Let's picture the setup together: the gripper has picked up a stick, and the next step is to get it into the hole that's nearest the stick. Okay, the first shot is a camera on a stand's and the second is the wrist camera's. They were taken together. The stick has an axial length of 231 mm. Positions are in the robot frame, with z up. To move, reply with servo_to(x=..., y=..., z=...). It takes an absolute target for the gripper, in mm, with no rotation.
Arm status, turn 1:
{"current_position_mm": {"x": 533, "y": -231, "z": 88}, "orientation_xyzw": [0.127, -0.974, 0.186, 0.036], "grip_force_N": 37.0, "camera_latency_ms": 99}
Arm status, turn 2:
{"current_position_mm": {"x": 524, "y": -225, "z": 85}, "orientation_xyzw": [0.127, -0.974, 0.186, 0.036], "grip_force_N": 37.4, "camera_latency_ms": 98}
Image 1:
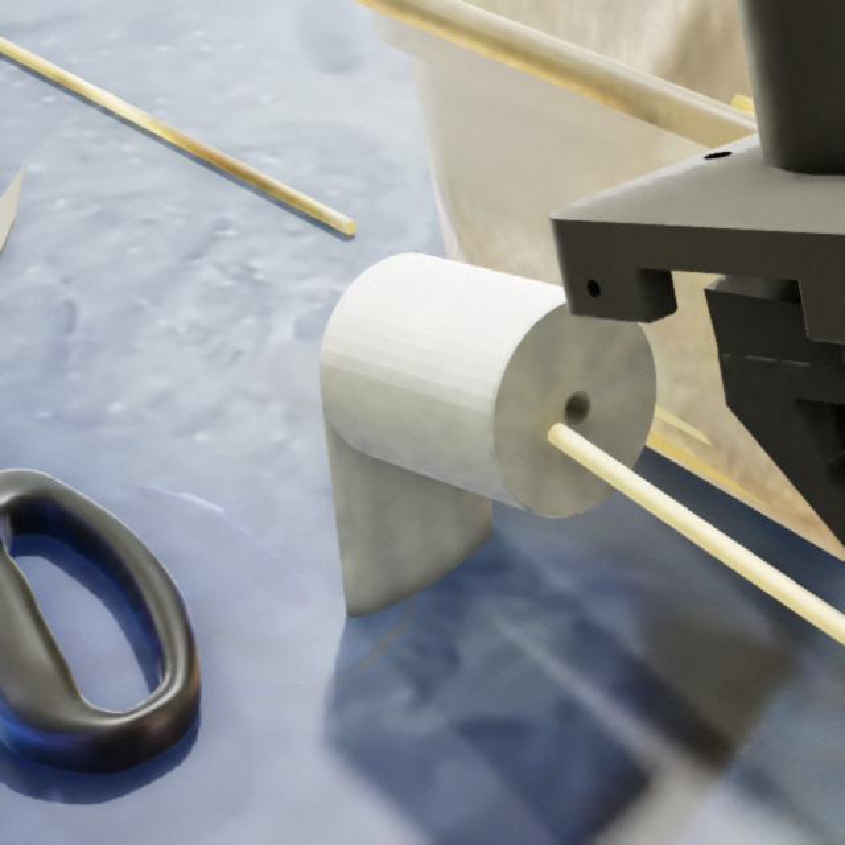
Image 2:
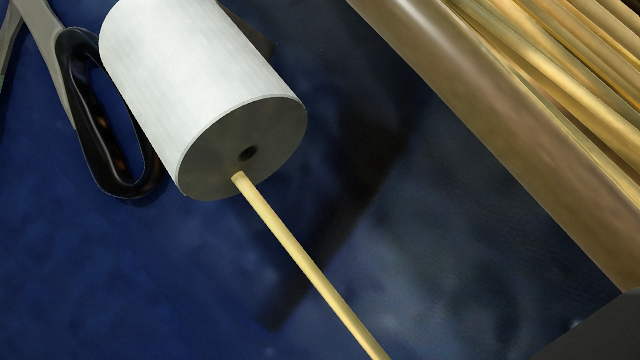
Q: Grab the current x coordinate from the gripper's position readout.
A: 524 mm
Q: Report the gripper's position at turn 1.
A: {"x": 533, "y": -231, "z": 88}
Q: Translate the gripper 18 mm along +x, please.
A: servo_to(x=542, y=-225, z=85)
